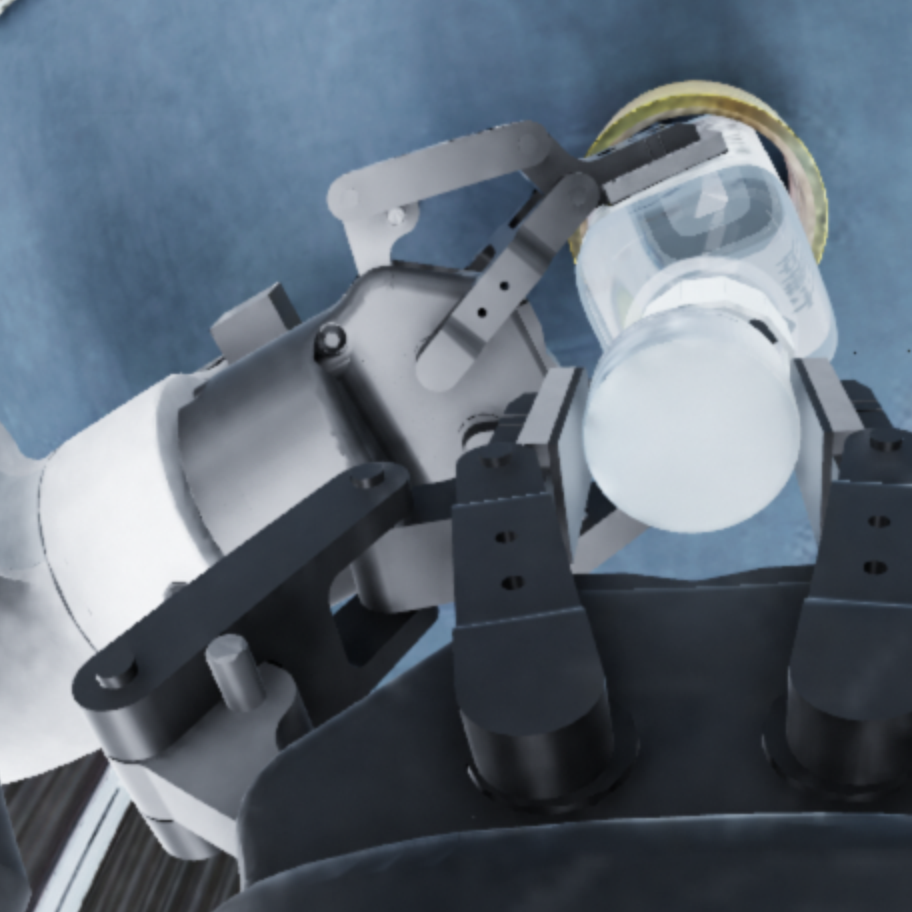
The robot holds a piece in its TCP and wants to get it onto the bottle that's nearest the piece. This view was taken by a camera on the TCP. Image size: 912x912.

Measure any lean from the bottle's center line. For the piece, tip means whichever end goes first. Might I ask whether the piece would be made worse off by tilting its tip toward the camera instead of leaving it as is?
No

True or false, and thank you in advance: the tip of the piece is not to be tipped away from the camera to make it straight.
True

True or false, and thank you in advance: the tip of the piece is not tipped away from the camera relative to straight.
False

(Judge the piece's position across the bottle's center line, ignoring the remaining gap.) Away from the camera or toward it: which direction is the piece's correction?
Toward the camera.

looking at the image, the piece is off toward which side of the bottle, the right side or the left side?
the left side
